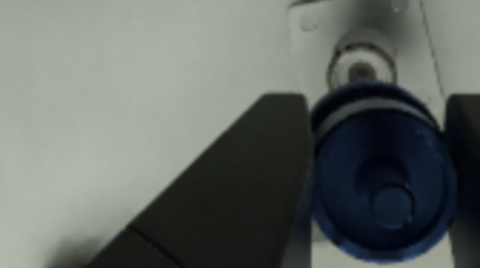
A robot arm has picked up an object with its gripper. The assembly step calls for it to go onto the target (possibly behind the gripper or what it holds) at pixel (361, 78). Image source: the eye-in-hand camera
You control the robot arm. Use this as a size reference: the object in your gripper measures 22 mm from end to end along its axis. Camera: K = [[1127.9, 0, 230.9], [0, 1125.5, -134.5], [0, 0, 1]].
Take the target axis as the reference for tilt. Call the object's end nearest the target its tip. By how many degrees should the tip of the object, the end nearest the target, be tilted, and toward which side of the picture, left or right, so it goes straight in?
6° to the right
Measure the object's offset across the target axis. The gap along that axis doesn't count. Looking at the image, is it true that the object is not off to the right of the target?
No
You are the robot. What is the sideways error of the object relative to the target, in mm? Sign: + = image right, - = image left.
+1 mm
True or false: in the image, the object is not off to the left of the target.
True
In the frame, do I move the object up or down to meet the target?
up
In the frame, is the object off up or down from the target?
down
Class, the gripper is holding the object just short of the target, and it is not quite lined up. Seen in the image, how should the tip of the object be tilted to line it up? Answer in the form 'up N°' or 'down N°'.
up 3°
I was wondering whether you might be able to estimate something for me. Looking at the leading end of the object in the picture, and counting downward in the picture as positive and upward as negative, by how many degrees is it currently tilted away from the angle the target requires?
+3°
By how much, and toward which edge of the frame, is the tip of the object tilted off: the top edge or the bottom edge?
3° toward the bottom edge
